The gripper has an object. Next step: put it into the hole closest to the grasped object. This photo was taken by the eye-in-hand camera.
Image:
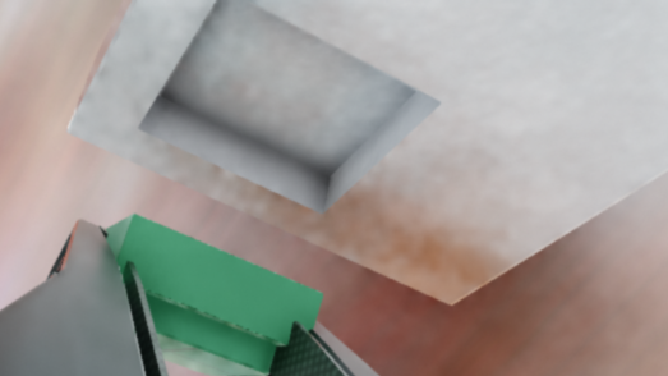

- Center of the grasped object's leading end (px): [195, 266]
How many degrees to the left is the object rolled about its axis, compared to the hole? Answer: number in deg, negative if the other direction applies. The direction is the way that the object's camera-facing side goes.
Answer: -4
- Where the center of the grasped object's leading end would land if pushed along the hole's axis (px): [222, 164]
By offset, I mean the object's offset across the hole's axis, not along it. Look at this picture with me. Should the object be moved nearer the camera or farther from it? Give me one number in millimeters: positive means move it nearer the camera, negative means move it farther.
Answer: +15.6 mm
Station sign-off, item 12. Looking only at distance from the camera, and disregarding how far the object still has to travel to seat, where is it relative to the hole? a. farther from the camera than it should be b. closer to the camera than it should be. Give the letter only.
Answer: a
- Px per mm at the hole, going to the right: 6.4
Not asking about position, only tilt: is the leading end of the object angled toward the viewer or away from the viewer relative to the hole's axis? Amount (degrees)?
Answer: 18° toward
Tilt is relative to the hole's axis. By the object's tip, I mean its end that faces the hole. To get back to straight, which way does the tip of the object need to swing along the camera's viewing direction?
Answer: Away from the camera
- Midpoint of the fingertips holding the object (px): [173, 302]
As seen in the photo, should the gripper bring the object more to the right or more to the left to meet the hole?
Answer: It should bring it more to the right.
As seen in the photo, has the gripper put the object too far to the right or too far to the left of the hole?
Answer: It has put it too far to the left.
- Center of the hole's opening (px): [279, 116]
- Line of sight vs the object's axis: 77°
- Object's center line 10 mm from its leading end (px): [175, 326]
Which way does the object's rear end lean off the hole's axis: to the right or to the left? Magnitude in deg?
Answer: 4° left
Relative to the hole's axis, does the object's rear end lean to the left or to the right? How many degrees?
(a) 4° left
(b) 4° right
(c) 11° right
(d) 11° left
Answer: a
